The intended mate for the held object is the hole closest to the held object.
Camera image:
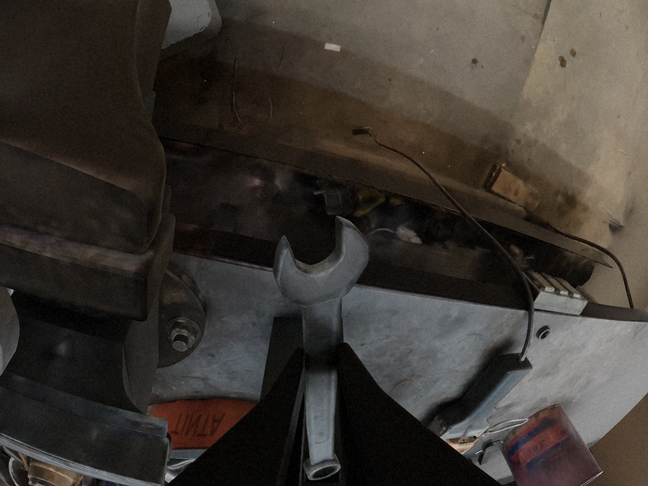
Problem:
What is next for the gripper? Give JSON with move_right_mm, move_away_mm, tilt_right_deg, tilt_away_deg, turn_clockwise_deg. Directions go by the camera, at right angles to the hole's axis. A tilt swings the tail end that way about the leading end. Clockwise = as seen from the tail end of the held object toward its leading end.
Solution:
{"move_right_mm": 0.3, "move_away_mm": 0.1, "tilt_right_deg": 0, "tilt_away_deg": 0, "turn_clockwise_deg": 21}

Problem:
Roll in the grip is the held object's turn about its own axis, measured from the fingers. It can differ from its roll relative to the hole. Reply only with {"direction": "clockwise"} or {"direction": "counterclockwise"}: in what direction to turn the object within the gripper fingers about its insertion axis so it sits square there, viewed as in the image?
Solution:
{"direction": "clockwise"}

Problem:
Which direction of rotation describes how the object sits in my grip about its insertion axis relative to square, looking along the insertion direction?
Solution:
Counterclockwise
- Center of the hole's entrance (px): [322, 474]
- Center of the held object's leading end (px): [321, 472]
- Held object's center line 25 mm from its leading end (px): [322, 455]
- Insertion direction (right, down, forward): [-0.01, 0.86, 0.50]
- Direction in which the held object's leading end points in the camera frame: [-0.01, 0.87, 0.50]
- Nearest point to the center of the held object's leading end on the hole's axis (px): [322, 472]
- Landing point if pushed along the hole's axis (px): [321, 474]
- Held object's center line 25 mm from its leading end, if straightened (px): [321, 456]
